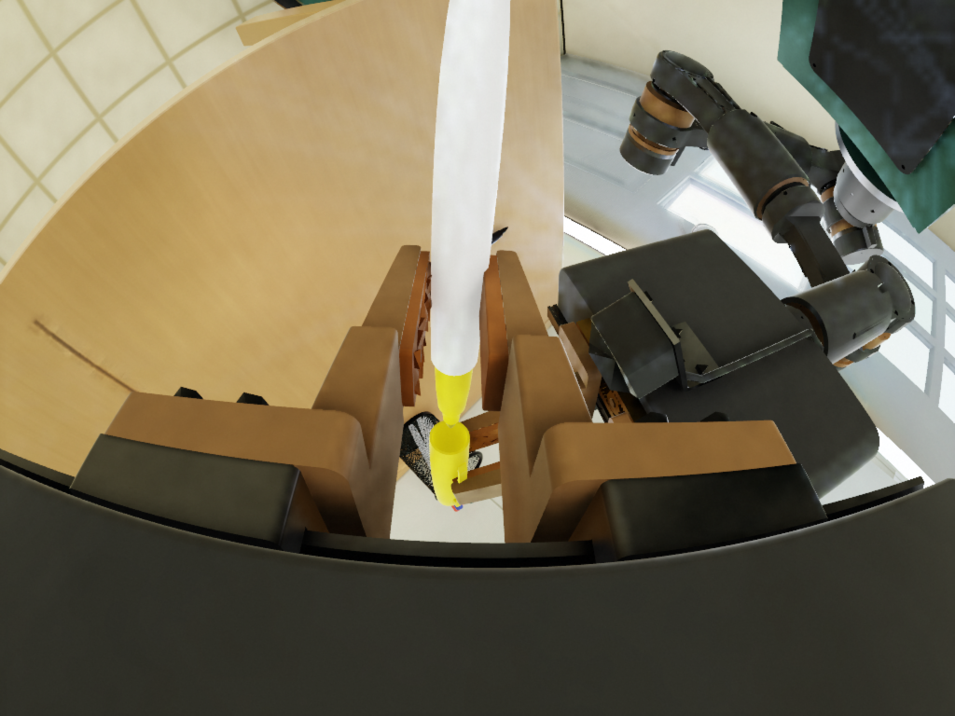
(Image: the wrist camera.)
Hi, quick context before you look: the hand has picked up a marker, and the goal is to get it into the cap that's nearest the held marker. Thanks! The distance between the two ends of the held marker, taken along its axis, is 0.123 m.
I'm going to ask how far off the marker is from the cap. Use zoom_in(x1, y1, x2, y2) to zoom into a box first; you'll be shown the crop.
zoom_in(400, 380, 500, 480)
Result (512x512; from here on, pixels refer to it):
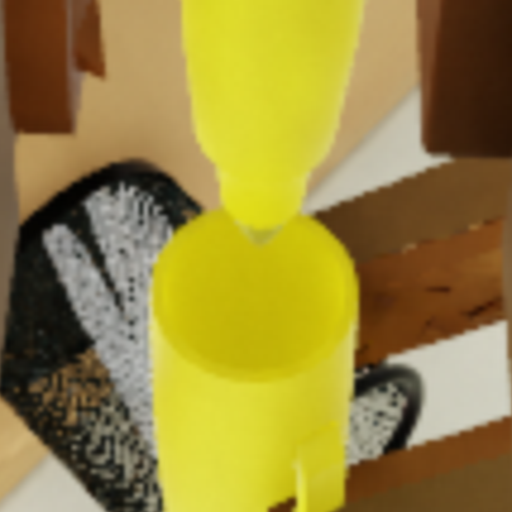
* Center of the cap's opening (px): (254, 290)
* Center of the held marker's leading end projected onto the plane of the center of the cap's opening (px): (259, 240)

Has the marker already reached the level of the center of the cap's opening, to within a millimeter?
Yes
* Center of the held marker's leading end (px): (259, 239)

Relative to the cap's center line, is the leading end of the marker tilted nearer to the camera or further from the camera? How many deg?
Further, 1°
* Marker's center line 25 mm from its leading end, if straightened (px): (265, 5)

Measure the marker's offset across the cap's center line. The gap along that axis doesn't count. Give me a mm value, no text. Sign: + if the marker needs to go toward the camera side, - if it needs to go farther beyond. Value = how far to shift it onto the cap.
3.7

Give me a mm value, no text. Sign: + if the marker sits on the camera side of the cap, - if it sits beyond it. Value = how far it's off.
-3.7

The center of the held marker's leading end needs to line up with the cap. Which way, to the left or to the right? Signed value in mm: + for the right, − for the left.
-0.3

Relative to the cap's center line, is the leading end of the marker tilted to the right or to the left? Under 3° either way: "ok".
ok
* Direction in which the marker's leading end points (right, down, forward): [-0.08, 0.63, 0.78]
